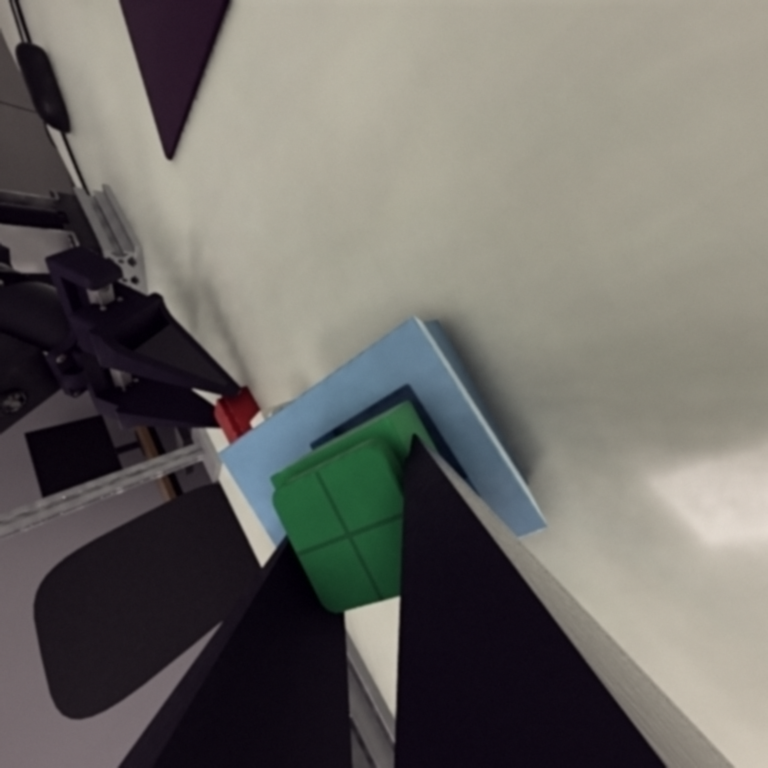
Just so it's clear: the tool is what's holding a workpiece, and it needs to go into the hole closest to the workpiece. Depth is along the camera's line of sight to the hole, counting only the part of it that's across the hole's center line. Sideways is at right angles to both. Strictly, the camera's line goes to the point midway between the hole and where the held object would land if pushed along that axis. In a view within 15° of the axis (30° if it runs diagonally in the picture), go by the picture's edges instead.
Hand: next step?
Swing the workpiece's tail end 3.2° right, pivoting on its leading end. Turn it 3.1° counterclockwise, as seen from its tail end. Shift the workpiece 1.7 mm to the near side. Then guide it straight in.
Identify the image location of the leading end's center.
(386, 478)
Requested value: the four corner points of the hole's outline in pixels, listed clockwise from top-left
(308, 444), (408, 382), (482, 499), (372, 546)
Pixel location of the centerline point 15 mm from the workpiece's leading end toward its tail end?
(366, 508)
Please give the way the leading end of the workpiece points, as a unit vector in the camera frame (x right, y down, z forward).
[0.29, -0.10, 0.95]
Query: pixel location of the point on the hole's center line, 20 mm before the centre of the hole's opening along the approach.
(365, 514)
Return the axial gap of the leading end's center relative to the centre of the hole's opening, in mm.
1.6
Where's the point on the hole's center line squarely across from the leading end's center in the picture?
(387, 472)
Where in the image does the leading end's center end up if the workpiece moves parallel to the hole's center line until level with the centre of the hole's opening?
(388, 475)
